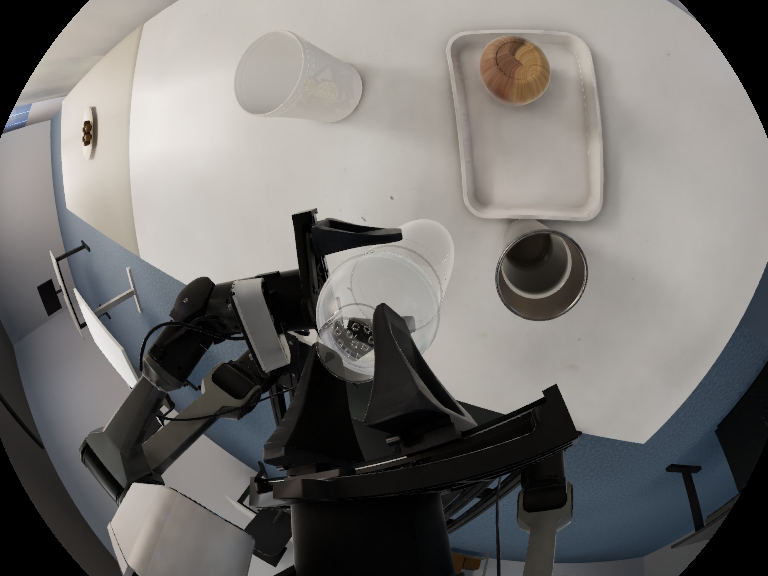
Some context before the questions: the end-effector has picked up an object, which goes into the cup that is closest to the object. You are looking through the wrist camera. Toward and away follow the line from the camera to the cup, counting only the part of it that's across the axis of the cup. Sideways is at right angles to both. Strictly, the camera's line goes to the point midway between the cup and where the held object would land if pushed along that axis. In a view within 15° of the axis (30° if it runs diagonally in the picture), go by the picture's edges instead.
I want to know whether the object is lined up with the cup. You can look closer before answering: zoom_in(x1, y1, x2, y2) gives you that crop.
zoom_in(240, 190, 500, 450)
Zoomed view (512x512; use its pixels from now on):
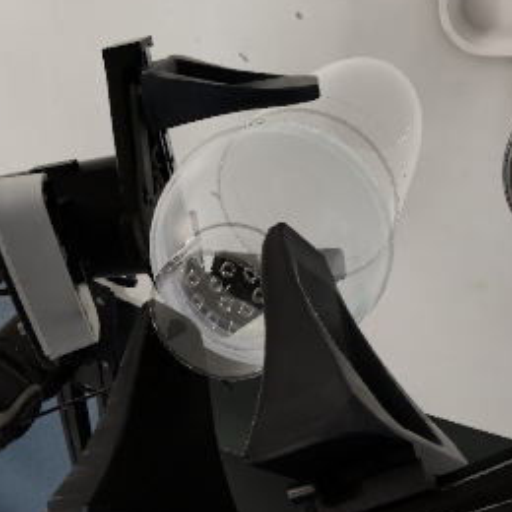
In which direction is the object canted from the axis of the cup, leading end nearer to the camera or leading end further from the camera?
further
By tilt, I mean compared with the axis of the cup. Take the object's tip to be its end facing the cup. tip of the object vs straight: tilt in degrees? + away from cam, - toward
+11°
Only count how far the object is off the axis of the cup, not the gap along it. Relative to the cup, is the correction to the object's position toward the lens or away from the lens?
Away from the lens
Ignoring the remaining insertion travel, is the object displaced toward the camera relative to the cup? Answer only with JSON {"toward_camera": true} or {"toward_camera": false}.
{"toward_camera": true}
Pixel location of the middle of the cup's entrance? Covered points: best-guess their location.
(303, 200)
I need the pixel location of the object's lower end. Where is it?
(284, 225)
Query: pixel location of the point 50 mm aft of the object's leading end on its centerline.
(245, 279)
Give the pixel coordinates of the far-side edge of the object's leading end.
(233, 298)
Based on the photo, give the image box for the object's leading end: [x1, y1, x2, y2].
[186, 120, 390, 318]
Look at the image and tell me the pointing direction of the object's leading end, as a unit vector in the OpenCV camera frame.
[0.24, -0.27, 0.93]
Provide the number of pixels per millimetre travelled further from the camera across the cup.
1.9
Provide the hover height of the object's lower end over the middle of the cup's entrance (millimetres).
37.1 mm
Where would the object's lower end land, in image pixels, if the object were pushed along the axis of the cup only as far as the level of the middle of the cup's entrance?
(311, 186)
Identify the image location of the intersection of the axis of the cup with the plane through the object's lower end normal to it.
(275, 240)
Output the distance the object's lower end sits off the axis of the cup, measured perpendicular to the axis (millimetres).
8.3 mm
